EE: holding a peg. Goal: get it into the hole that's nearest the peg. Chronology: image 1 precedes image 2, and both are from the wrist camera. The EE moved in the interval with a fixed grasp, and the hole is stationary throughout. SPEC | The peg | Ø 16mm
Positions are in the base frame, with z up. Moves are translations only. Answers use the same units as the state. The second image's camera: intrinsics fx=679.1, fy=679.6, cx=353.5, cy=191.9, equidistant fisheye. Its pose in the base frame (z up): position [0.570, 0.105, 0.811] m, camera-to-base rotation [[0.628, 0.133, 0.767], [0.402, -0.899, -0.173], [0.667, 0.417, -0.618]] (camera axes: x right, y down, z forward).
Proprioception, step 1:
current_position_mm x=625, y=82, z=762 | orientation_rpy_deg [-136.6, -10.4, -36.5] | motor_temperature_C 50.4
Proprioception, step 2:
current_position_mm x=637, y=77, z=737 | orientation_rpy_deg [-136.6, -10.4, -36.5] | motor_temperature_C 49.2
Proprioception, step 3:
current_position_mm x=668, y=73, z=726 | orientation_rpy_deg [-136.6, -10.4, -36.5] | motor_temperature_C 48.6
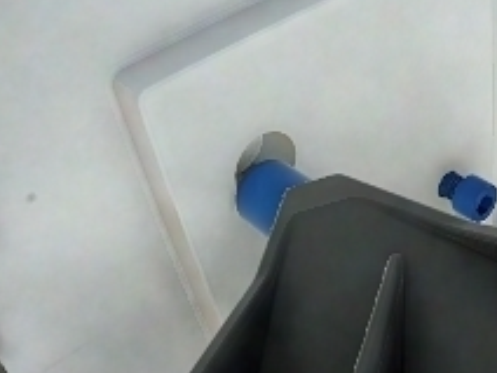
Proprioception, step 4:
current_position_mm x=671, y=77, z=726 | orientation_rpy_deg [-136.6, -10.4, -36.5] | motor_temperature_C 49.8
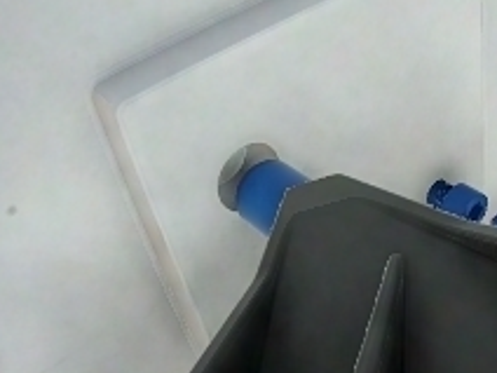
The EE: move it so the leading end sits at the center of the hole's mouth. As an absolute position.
x=668, y=79, z=722
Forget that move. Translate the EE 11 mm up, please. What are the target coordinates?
x=671, y=77, z=737
